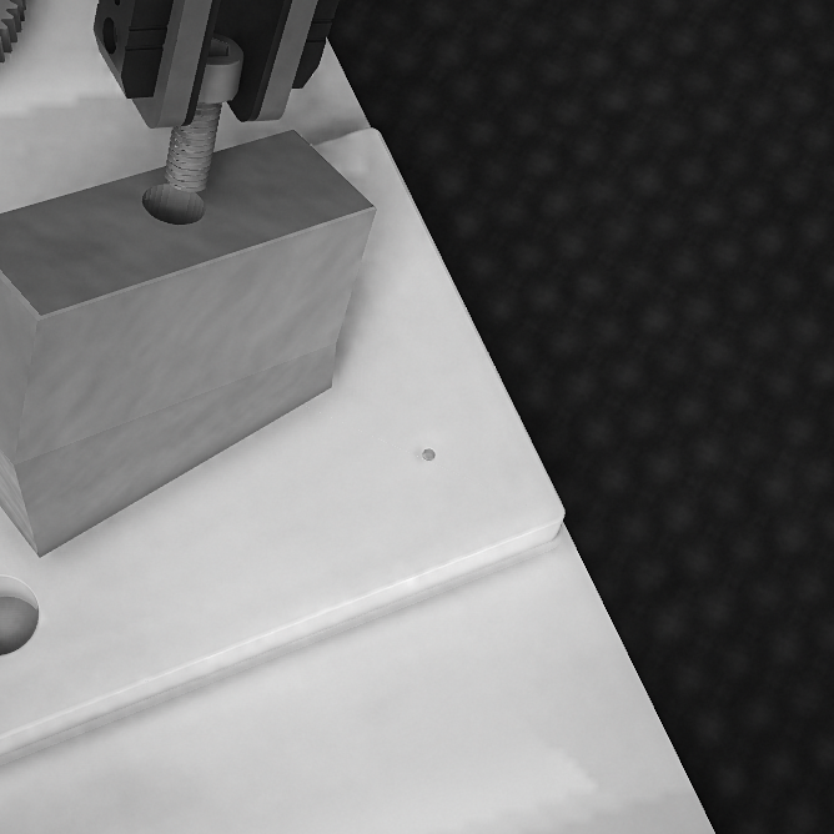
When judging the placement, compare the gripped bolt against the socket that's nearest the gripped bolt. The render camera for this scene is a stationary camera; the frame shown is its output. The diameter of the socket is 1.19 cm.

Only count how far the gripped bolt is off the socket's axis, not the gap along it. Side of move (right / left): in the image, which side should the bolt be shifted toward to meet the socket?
Left

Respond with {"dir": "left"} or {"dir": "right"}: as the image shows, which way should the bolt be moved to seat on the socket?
{"dir": "left"}

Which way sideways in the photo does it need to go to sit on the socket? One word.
left

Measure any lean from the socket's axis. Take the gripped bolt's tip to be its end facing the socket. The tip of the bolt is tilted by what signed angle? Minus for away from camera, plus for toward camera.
+5.9°

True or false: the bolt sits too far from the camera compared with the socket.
True

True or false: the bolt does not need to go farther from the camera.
True

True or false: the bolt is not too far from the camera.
False

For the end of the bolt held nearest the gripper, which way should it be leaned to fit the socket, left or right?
right

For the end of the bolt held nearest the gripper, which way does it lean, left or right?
left
